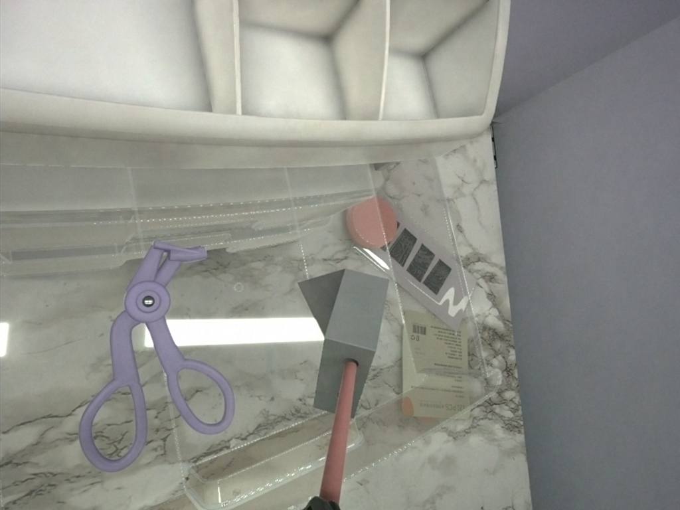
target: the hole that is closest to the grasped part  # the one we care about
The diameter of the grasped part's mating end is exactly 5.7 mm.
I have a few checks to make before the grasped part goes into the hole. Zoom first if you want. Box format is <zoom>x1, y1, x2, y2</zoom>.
<zoom>300, 320, 410, 430</zoom>
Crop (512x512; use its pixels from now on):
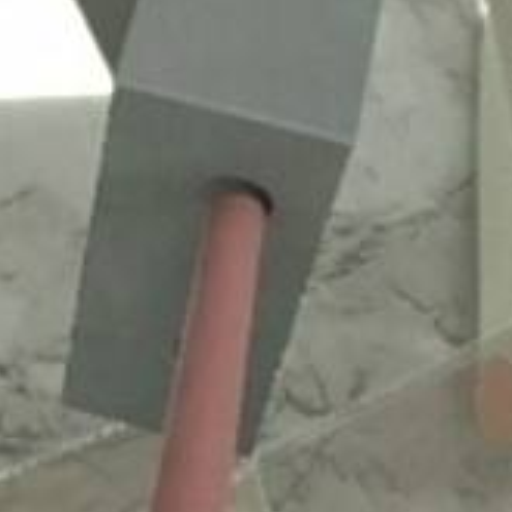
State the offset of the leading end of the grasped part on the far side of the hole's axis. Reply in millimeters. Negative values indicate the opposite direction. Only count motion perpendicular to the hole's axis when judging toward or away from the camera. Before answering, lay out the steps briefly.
Leading end at (237, 202), hole at (236, 198)
Gap along the axis ≈ 1.3 mm
Pushed straight in, it lands at (240, 189)
Its miss has a component of 9.8 px closer to the camera
Scale that way ≈ 6.35 px/mm
Offset = 9.8 / 6.35 = 1.5 mm
Answer: -1.5
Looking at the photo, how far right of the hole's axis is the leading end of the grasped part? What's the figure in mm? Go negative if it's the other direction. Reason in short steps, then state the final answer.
Leading end at (237, 202), hole at (236, 198)
Gap along the axis ≈ 1.3 mm
Pushed straight in, it lands at (240, 189)
Its miss has a component of 2.5 px right
Scale that way ≈ 11.46 px/mm
Offset = 2.5 / 11.46 = 0.2 mm
Answer: +0.2
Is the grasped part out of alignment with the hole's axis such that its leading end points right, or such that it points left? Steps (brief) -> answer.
Leading end at (237, 202)
20 mm back along its center line: (202, 417)
If it were straight, that would be at (188, 415)
The difference has a component of 14.8 px right
At about 12.69 px/mm, that's 14.8 / 12.69 = 1.2 mm
Its back end leans asin(1.2 / 20) = 3° that way, so its leading end points left
Answer: left
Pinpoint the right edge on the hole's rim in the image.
(273, 208)
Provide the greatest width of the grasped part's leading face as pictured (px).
54 px
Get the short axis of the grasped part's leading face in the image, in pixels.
30 px
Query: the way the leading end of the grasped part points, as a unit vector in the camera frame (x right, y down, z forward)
[0.16, -0.66, 0.73]
